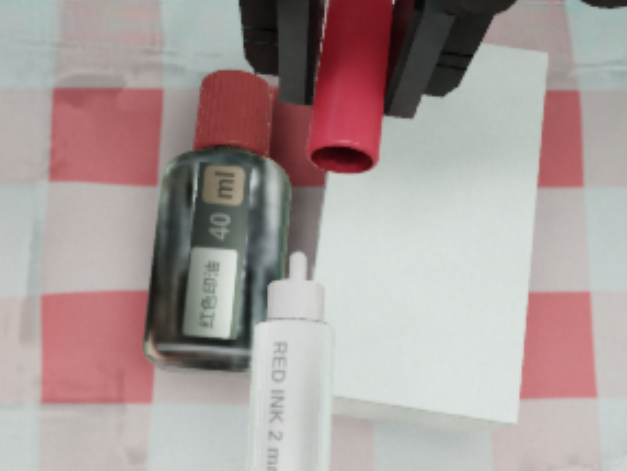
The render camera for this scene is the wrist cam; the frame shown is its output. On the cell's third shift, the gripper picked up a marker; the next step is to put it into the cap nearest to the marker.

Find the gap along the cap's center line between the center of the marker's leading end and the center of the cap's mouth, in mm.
19.1 mm
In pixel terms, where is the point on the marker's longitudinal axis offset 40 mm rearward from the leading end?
(287, 468)
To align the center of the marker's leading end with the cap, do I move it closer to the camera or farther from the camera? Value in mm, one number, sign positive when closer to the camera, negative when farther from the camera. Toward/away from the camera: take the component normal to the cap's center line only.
-0.1
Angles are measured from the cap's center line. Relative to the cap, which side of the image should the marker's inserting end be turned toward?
Right
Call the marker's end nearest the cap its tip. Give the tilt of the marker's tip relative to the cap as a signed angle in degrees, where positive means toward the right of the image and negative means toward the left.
-4°
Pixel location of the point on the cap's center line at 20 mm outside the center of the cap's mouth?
(330, 260)
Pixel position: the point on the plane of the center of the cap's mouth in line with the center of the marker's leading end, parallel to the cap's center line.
(310, 156)
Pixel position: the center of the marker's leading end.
(298, 251)
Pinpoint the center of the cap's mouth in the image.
(342, 160)
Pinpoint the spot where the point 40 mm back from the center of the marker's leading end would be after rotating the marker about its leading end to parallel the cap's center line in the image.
(271, 466)
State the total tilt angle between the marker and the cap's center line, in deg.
4 degrees
